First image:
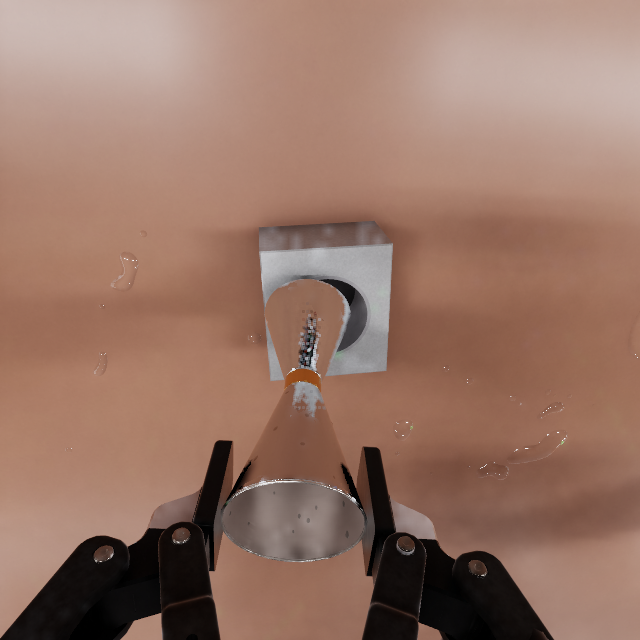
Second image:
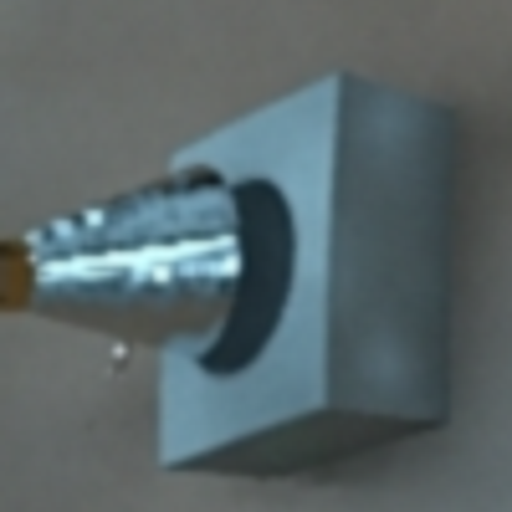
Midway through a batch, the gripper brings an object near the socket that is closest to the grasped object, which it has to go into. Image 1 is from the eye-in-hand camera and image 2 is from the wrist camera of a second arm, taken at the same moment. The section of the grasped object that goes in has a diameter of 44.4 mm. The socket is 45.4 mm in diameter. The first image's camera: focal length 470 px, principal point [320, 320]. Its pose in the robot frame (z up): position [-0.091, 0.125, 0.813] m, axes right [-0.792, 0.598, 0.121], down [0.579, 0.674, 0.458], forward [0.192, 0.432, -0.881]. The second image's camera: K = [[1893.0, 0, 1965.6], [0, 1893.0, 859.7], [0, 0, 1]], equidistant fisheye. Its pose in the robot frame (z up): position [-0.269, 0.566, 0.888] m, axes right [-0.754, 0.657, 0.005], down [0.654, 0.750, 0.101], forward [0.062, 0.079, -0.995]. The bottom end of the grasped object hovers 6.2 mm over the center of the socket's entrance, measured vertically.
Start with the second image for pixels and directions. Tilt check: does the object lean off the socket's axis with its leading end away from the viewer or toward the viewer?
Toward
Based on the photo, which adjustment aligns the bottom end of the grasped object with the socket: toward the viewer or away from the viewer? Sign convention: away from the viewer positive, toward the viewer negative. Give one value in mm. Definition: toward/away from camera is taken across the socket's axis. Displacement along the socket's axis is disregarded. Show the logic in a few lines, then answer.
The second image: leading end at [195, 260], socket at [237, 277]
The first image: leading end at [307, 315], socket at [326, 318]
Let g be the gap along the axis, d the offset away from the second image's camera, and s the offset downward in the second image
s ≈ -1.9 mm
In the second image it looks 11.9 mm out along the axis: 0.8 g + 0.6 d = 11.9
In the first image it looks -4.2 mm out along the axis: 0.47 g - 0.49 d + 0.73 s = -4.2
Solving: g = 6.1 mm, d = 11.6 mm
Answer: -11.6
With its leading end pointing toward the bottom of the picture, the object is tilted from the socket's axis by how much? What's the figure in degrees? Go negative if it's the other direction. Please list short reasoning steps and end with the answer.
Leading end at [195, 260]
50 mm back along its center line: [21, 274]
If it were straight, that would be at [35, 230]
The difference has a component of 45.8 px toward the bottom of the picture
At about 4.82 px/mm, that's 45.8 / 4.82 = 9.5 mm
Its rear end leans asin(9.5 / 50) = 11° that way, so its leading end points toward the top of the picture
Answer: -11
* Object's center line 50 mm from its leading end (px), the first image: [303, 382]
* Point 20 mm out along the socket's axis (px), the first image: [331, 336]
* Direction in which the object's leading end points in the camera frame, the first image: [0.02, -0.59, 0.81]
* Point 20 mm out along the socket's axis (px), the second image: [175, 265]
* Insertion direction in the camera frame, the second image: [-0.01, -0.10, 0.99]
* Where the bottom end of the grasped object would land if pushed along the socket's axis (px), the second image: [213, 264]
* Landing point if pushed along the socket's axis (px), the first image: [306, 309]
